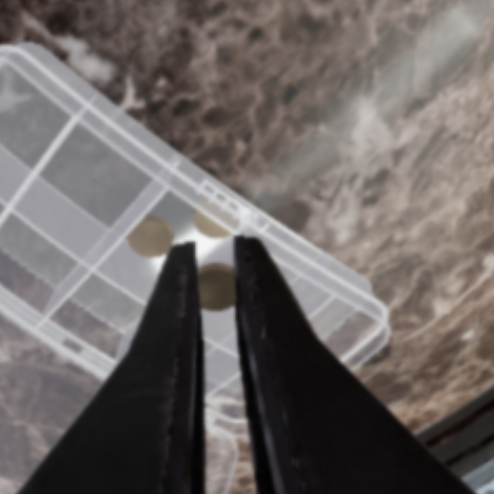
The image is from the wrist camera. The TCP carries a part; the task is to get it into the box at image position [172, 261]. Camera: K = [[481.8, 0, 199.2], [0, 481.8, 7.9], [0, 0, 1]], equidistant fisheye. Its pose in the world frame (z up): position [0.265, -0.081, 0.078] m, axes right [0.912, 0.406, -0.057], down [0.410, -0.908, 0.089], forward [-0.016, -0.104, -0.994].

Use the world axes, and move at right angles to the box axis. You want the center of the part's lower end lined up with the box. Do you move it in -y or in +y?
-y
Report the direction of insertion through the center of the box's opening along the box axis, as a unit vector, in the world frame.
[0.00, 0.00, -1.00]
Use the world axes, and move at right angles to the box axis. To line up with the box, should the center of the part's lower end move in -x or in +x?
-x
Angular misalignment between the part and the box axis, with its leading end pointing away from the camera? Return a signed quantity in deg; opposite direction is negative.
2
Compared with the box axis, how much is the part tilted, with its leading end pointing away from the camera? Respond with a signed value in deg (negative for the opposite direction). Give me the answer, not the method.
2
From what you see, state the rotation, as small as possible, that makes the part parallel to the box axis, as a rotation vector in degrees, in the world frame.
[3, -3, 0]
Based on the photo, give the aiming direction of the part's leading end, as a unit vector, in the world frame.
[-0.04, -0.06, -1.00]
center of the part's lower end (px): (215, 280)
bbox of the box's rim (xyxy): [94, 189, 255, 321]
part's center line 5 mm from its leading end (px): (216, 293)
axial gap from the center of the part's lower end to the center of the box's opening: 3.4 mm
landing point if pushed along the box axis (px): (216, 271)
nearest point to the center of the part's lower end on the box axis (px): (170, 269)
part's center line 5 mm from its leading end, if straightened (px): (215, 293)
